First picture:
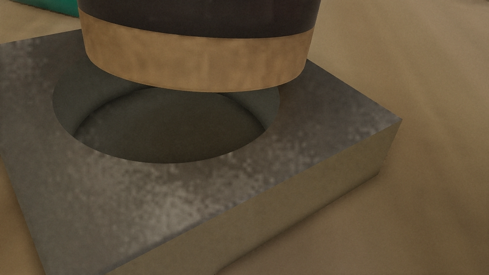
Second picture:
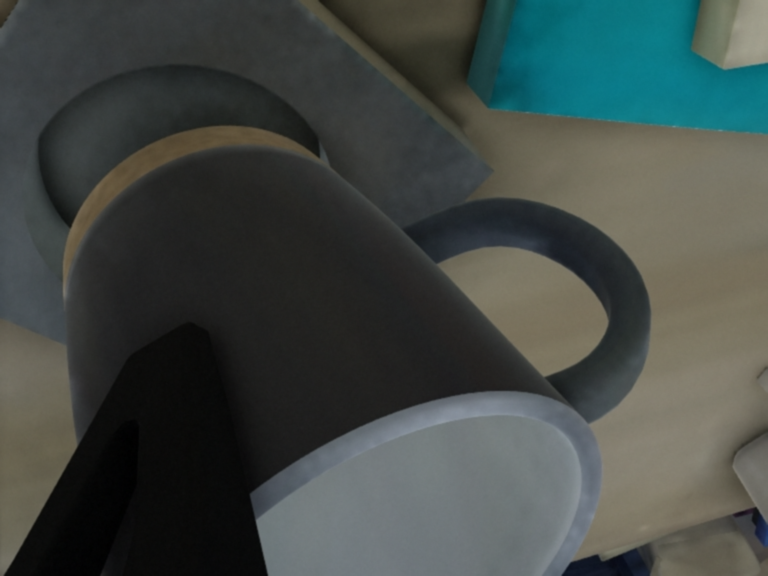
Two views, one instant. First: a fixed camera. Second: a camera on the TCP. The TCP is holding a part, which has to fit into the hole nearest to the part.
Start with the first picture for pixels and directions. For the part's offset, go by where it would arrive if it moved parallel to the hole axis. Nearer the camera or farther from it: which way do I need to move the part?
Nearer the camera.
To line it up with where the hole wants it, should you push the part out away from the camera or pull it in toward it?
Pull in
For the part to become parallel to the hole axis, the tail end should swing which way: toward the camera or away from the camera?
Toward
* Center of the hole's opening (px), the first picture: (171,86)
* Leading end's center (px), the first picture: (198,53)
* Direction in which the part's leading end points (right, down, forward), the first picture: [-0.09, 0.88, 0.47]
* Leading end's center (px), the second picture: (217,260)
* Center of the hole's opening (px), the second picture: (187,212)
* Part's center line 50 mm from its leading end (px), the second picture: (276,382)
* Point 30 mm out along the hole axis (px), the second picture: (189,279)
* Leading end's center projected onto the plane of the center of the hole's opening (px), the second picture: (215,236)
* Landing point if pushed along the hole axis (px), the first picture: (198,81)
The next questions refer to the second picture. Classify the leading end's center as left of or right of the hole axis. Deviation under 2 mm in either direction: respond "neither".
Right
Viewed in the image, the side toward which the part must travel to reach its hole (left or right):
Left
